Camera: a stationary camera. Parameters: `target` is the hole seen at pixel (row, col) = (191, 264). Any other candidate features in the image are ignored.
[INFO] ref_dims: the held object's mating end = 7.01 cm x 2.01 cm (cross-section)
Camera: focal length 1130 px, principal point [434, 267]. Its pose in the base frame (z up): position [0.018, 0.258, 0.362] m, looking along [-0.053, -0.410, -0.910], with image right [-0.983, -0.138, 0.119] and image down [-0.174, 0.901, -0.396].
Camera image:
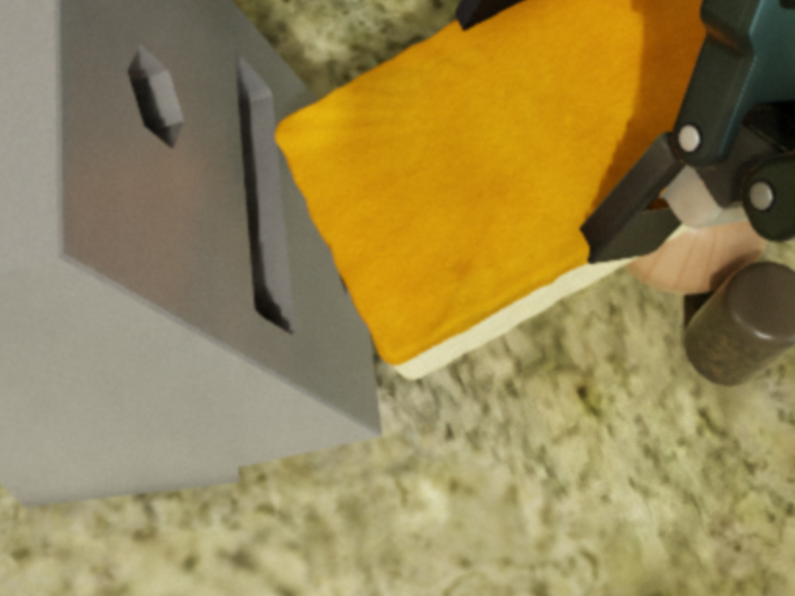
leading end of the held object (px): [333, 254]
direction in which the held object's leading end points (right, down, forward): [-0.87, 0.49, 0.06]
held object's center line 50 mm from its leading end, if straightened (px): [539, 200]
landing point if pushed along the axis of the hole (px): [256, 274]
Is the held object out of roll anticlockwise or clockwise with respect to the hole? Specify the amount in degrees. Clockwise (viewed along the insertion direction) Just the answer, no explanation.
clockwise, 1.0°
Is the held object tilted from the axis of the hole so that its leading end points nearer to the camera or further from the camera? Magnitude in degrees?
nearer, 11.1°
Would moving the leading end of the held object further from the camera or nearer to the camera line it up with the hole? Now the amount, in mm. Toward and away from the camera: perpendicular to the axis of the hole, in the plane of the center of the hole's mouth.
further, 20 mm
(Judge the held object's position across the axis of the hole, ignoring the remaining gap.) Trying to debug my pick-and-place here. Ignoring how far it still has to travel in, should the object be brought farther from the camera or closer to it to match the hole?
Farther
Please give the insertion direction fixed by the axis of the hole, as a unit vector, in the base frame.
[0.87, 0.25, -0.42]
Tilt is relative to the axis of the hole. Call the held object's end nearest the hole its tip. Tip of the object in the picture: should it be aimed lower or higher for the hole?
higher
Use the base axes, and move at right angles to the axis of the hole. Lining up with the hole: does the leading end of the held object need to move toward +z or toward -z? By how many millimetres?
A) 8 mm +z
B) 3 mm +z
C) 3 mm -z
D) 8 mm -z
D
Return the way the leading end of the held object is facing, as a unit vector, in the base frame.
[0.77, 0.53, -0.35]
